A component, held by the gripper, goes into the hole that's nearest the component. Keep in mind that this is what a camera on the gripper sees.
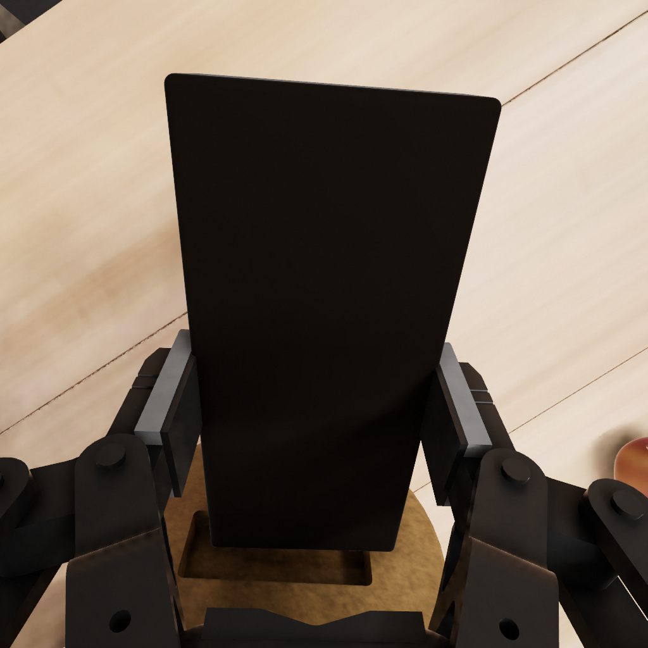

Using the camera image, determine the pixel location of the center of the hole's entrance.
[278, 545]

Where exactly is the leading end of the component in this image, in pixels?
[304, 522]

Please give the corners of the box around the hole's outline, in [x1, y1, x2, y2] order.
[175, 510, 373, 586]

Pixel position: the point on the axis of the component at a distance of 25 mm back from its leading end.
[307, 473]

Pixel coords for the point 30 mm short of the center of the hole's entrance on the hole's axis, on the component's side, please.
[283, 488]

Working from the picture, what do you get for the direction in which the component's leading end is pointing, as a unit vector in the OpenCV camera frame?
[-0.07, 0.86, 0.50]

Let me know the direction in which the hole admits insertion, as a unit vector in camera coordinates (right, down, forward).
[-0.10, 0.86, 0.51]

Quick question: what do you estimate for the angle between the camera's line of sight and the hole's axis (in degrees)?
32

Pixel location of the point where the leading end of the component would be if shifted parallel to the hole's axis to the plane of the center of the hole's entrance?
[303, 530]

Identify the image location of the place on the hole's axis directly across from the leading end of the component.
[279, 537]

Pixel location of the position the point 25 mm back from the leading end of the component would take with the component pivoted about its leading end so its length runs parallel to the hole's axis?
[310, 474]

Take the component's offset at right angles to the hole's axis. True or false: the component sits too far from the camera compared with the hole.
True

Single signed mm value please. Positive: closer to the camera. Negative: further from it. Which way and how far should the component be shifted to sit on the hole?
6.5

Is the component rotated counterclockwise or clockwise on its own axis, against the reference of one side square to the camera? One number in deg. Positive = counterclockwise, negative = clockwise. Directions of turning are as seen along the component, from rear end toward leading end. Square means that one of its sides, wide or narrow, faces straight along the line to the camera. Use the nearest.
+2

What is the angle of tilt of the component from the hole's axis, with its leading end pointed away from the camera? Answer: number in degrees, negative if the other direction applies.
-1

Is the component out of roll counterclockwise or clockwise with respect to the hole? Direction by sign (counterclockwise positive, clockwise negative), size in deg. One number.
0

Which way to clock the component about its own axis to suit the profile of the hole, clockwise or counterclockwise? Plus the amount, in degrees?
0°

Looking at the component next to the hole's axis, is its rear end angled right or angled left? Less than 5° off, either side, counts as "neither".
neither

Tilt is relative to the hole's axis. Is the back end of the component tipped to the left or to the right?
left
